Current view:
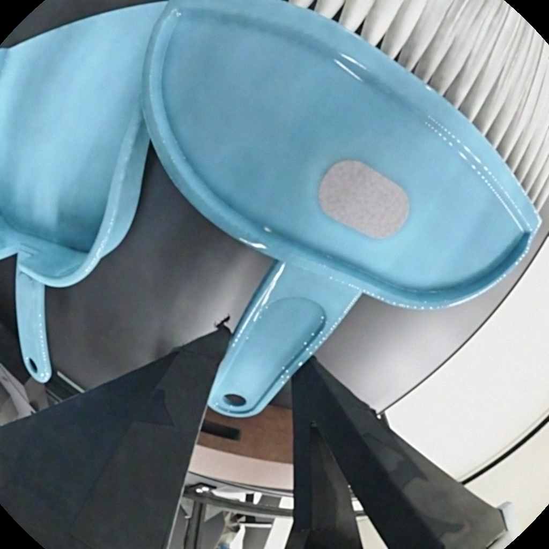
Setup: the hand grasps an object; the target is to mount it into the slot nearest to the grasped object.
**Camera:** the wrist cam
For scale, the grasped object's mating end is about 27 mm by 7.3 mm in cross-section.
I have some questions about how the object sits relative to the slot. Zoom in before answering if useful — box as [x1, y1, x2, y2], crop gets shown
[40, 220, 350, 530]
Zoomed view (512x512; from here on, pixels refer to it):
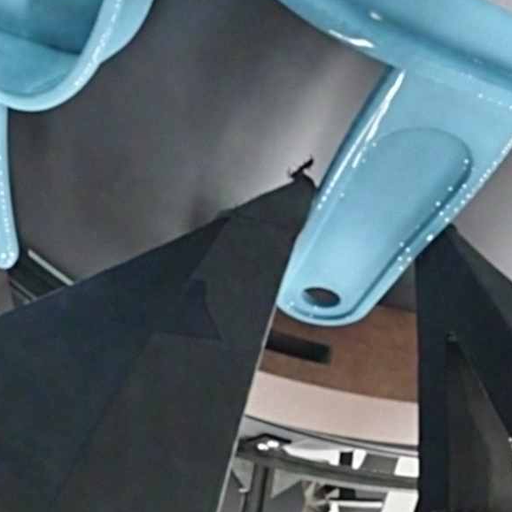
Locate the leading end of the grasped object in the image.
[305, 312]
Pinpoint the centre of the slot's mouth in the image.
[288, 345]
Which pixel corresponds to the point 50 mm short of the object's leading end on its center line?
[378, 215]
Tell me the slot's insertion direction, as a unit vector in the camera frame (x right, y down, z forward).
[-0.37, 0.84, 0.39]
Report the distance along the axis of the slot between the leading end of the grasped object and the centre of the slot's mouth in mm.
24 mm
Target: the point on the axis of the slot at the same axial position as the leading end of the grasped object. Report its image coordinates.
[305, 311]
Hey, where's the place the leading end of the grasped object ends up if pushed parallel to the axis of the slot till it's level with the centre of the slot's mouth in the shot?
[288, 345]
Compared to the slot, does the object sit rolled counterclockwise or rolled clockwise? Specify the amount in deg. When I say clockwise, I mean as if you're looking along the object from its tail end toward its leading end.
0°
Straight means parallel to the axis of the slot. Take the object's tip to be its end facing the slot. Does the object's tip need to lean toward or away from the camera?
It needs to lean toward the camera.
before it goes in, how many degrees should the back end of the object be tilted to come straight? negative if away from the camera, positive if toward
-4°
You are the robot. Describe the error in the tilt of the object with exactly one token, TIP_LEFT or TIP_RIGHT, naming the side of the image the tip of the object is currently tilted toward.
TIP_LEFT
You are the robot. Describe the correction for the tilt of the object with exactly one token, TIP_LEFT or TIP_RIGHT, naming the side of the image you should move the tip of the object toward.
TIP_RIGHT
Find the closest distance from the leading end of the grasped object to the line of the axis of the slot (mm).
0 mm
